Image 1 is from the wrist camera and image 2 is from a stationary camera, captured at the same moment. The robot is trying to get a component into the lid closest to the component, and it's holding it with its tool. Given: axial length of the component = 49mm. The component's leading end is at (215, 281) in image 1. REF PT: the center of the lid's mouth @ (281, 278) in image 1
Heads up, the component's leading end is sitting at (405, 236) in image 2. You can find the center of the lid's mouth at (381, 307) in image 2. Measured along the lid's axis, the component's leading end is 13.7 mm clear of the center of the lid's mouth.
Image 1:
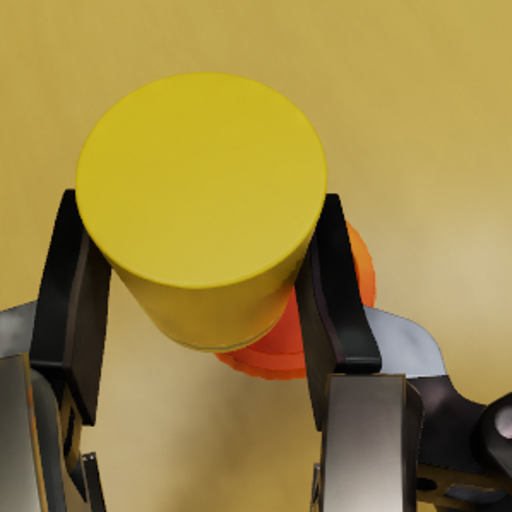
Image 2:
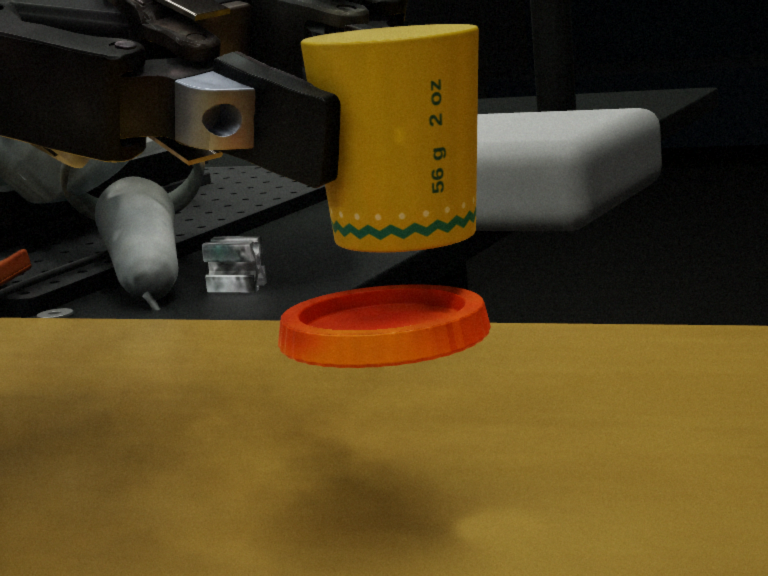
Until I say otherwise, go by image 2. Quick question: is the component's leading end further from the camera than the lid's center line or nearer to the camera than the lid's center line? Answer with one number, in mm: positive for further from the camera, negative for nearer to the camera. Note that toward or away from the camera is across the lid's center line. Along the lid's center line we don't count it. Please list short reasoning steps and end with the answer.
Image 2: bottom at (405, 236), lid at (381, 307)
Image 1: bottom at (215, 281), lid at (281, 278)
Let g be the gap along the axis, d the offset away from image 2's camera, and s the offset to the right in image 2
s ≈ 7.1 mm
In image 2 it looks 16.8 mm out along the axis: 0.97 g + 0.23 d = 16.8
In image 1 it looks -1.7 mm out along the axis: 0.36 g - 0.72 d + 0.59 s = -1.7
Solving: g = 13.8 mm, d = 15.1 mm
So: 15.1
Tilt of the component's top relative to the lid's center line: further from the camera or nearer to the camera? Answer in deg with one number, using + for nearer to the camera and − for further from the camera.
2
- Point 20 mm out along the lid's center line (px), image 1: (283, 246)
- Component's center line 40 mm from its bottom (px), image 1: (203, 195)
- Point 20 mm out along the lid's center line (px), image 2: (374, 224)
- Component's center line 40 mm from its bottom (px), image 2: (392, 71)
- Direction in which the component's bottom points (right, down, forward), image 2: [0.08, 0.97, 0.25]
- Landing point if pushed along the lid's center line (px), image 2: (410, 291)
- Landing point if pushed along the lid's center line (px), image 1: (219, 301)
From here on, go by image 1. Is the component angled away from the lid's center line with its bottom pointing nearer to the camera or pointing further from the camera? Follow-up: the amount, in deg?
Nearer, 1 deg
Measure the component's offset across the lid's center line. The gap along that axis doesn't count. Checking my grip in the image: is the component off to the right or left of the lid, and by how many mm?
Left, 15.8 mm
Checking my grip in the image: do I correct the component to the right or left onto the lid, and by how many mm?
Right, 15.8 mm
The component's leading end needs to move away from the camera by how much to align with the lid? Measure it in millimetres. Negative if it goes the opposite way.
5.0
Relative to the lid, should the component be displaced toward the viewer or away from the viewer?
Away from the viewer
